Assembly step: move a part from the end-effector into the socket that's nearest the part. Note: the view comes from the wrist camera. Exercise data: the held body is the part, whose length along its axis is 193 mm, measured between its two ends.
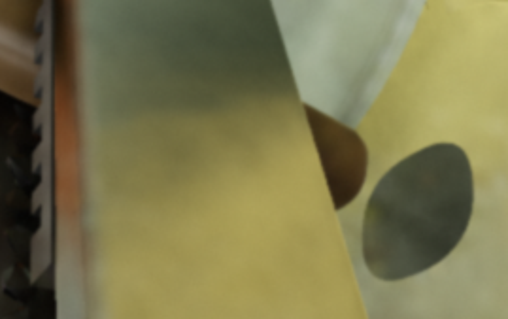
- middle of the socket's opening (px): [413, 211]
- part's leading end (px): [345, 182]
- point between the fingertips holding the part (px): [113, 11]
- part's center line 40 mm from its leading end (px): [28, 39]
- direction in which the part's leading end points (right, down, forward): [0.88, 0.41, 0.22]
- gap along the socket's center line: 8.4 mm
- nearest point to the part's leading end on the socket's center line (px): [353, 184]
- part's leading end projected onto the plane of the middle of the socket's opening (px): [404, 209]
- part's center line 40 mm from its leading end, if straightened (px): [27, 42]
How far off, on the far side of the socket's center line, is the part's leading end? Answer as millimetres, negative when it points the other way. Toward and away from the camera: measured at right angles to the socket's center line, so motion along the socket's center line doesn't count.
1.8
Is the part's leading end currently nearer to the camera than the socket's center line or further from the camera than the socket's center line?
further
